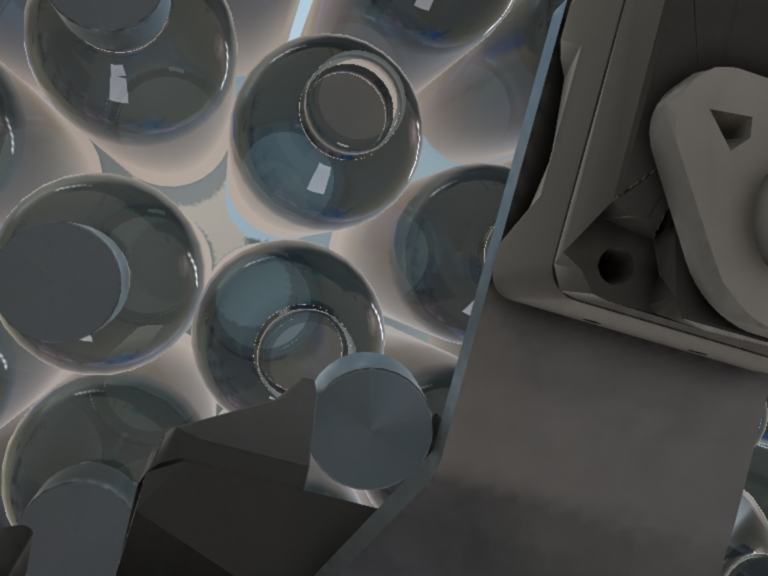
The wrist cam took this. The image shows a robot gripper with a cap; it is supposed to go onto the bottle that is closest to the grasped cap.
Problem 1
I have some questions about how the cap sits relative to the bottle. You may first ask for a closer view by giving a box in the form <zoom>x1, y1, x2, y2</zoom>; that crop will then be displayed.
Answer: <zoom>250, 240, 530, 520</zoom>
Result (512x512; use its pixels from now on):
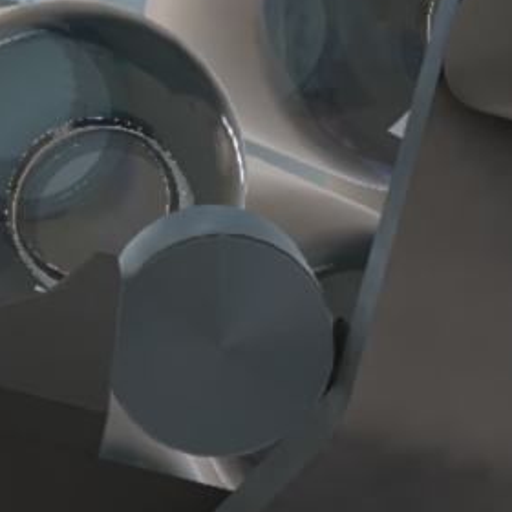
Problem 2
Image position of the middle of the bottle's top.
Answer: (108, 222)
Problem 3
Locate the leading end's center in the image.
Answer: (210, 308)
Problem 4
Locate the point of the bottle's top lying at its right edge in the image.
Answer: (197, 220)
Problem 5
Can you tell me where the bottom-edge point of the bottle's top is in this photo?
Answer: (109, 311)
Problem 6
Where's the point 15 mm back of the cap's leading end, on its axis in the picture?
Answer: (219, 343)
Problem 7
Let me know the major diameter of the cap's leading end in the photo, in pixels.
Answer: 212 px
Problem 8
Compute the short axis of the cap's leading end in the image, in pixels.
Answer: 203 px
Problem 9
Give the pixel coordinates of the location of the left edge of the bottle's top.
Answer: (18, 225)
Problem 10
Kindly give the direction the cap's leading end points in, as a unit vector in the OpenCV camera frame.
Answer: [-0.10, -0.13, 0.99]
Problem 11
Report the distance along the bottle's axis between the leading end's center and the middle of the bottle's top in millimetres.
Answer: Hard to tell from nearly end-on: about 0 to 17 mm. A look from the side would settle it.
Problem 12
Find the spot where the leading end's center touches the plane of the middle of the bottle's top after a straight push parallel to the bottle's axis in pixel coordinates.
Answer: (196, 292)
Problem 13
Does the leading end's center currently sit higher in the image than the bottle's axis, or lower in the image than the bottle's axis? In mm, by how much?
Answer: lower, 10.1 mm
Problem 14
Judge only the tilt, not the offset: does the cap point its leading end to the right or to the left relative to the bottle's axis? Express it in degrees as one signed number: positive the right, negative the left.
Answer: +6.1
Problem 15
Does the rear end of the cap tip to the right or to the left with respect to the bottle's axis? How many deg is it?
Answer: left, 6.1°
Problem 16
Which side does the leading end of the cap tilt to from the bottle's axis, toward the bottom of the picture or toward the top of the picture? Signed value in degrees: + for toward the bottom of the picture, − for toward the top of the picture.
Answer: -4.7
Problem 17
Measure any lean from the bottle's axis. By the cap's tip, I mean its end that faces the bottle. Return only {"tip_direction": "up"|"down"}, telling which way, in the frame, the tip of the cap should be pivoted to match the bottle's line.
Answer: {"tip_direction": "down"}
